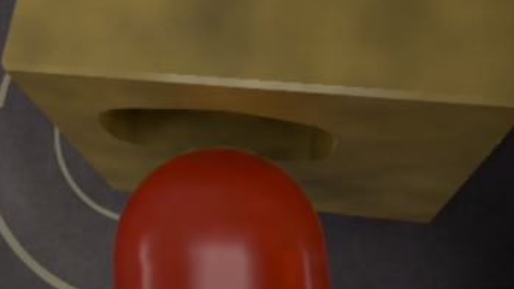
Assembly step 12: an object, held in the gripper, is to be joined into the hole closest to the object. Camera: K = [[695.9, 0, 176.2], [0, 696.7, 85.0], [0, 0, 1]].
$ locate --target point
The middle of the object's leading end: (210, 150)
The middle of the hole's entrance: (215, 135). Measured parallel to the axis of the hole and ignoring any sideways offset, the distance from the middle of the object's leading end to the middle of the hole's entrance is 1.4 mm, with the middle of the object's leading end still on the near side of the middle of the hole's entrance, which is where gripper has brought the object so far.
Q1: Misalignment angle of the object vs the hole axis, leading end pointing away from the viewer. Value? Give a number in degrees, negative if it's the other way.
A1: -2
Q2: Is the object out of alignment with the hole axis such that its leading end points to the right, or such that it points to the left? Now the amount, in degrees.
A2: 12° left
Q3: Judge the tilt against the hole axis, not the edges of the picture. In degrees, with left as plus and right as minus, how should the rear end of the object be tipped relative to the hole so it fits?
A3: +12°
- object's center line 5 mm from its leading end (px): (214, 201)
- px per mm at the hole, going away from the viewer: 3.2
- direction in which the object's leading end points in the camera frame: [-0.06, -0.94, 0.35]
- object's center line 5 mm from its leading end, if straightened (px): (203, 201)
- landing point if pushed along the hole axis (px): (211, 136)
